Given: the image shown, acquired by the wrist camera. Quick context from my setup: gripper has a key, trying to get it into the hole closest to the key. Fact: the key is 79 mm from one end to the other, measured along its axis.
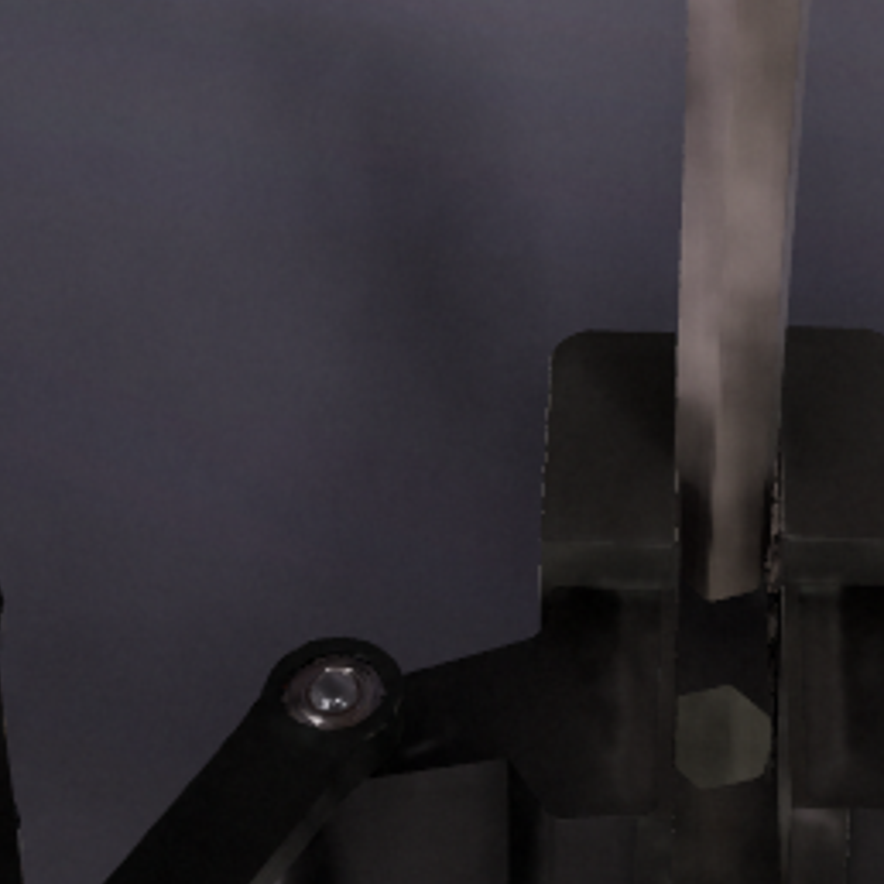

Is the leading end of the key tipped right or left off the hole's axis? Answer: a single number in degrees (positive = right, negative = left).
-1
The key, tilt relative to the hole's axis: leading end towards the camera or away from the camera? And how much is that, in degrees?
14 degrees away
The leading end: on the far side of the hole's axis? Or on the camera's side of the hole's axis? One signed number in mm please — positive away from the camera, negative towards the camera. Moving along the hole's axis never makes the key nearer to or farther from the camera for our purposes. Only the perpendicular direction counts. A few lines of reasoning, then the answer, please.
Leading end at (720, 555), hole at (716, 736)
Gap along the axis ≈ 9.2 mm
Pushed straight in, it lands at (717, 660)
Its miss has a component of 76.5 px away from the camera
Scale that way ≈ 14.39 px/mm
Offset = 76.5 / 14.39 = 5.3 mm
So: 5.3
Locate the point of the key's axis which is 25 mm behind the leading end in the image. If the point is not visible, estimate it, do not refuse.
(732, 335)
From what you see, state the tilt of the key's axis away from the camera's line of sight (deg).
26
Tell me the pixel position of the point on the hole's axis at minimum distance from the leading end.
(719, 631)
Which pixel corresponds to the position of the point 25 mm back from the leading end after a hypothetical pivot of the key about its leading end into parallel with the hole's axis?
(729, 246)
